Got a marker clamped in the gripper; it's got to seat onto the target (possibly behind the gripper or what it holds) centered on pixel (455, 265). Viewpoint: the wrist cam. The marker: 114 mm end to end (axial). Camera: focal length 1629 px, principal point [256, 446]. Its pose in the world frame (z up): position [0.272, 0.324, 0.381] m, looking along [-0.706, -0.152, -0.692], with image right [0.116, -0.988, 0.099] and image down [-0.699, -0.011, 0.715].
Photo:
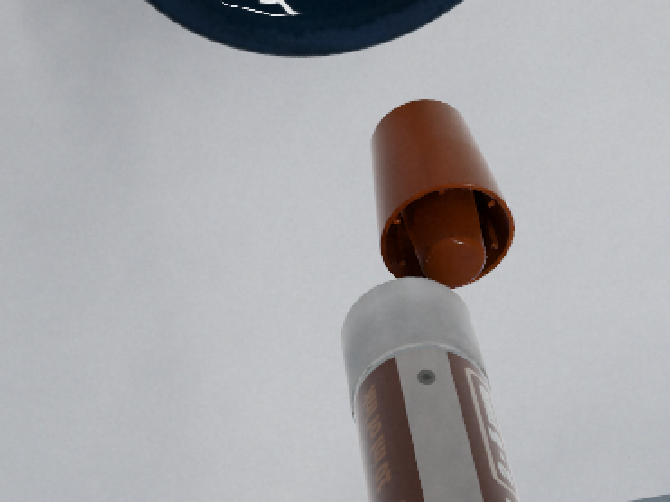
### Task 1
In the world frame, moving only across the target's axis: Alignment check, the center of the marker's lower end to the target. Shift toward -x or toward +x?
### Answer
+x

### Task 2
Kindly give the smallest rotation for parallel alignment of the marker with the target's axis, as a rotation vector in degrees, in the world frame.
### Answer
[4, -9, 0]

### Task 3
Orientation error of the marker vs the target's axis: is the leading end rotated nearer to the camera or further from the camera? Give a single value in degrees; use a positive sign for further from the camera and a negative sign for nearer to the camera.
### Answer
10

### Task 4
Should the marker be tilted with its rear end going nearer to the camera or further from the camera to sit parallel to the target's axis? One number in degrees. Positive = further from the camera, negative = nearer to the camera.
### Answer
10

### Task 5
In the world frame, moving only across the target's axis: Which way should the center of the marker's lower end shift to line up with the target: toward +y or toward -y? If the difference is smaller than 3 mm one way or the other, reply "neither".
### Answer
-y

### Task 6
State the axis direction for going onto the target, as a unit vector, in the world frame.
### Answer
[0.00, 0.00, -1.00]

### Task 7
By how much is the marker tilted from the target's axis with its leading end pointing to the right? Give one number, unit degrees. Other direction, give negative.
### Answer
1

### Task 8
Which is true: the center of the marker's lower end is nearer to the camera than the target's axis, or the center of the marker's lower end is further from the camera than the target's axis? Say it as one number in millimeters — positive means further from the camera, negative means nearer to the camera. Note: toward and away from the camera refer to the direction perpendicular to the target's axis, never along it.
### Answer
4.2

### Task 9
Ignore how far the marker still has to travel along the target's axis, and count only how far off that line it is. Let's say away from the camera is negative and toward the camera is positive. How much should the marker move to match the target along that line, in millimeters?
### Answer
+4.2 mm

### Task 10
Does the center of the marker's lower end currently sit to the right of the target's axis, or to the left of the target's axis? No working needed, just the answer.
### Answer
left

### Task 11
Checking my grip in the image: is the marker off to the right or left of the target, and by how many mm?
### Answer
Left, 8.6 mm
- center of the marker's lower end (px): [406, 333]
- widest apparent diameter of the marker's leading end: 133 px
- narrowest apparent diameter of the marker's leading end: 110 px
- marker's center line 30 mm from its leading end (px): [435, 468]
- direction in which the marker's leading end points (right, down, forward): [-0.04, -0.60, 0.80]
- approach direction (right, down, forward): [-0.10, -0.72, 0.69]
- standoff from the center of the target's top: 5.9 mm
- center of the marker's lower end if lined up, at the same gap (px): [463, 293]
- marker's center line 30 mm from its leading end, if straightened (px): [446, 496]
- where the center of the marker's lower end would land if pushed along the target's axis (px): [399, 304]
